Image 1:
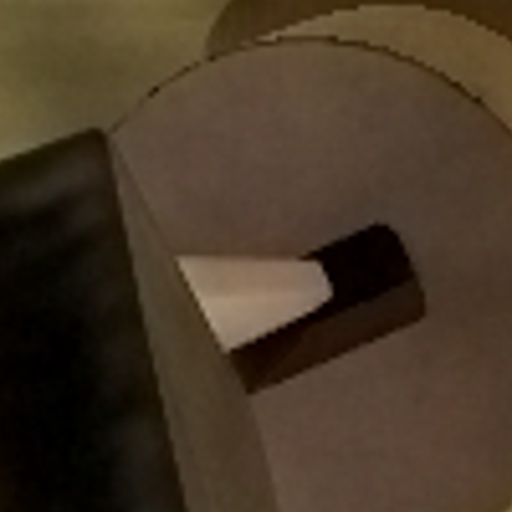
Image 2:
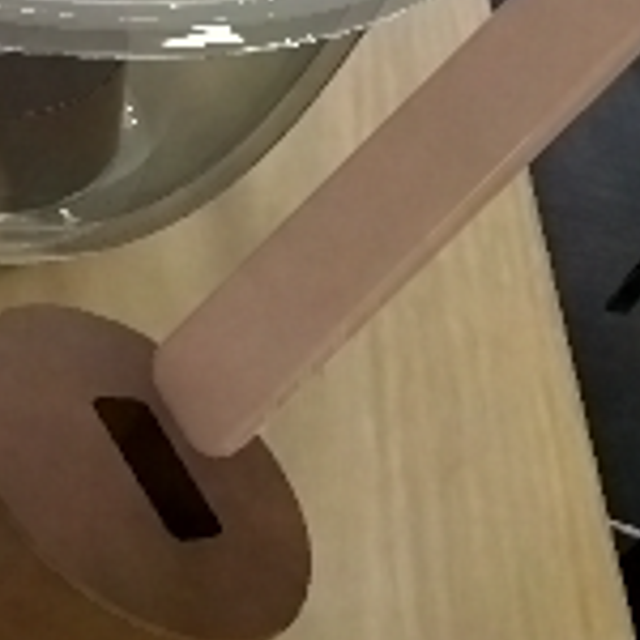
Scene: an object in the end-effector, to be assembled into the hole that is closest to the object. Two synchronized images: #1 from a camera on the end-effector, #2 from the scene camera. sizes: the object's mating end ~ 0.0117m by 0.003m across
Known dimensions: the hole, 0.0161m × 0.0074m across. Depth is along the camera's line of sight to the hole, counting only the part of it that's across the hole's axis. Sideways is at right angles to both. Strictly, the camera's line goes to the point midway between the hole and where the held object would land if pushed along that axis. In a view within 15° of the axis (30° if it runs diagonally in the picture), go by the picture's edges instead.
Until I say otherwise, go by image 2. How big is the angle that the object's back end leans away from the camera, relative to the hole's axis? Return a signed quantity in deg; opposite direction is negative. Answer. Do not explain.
8
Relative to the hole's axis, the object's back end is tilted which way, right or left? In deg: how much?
6° right
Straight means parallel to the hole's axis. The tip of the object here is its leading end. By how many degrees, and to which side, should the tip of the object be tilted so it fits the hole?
6° to the right
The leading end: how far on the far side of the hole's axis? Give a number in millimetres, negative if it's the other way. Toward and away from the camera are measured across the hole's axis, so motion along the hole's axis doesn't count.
2.6
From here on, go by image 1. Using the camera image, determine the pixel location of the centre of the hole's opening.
(310, 310)
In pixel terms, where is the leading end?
(260, 312)
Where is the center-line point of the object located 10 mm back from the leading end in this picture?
(226, 312)
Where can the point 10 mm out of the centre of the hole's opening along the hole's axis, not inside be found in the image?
(286, 334)
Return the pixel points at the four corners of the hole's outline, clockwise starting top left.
(189, 307), (390, 217), (434, 314), (231, 404)
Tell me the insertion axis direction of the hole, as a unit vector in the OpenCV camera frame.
[0.20, 0.09, 0.98]
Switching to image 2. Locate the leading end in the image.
(178, 417)
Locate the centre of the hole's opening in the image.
(158, 467)
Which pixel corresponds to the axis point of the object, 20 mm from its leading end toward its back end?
(344, 253)
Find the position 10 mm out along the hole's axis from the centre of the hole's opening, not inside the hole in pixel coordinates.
(220, 392)
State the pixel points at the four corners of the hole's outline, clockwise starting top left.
(86, 396), (143, 398), (227, 534), (174, 542)
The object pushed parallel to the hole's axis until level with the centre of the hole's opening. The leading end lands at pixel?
(157, 444)
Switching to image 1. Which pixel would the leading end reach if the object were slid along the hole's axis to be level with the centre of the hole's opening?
(269, 303)
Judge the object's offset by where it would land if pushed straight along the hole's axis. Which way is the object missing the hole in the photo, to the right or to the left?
It's missing it to the left.
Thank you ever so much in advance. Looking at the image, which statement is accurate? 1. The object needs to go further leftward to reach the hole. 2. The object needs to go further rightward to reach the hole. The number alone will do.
2
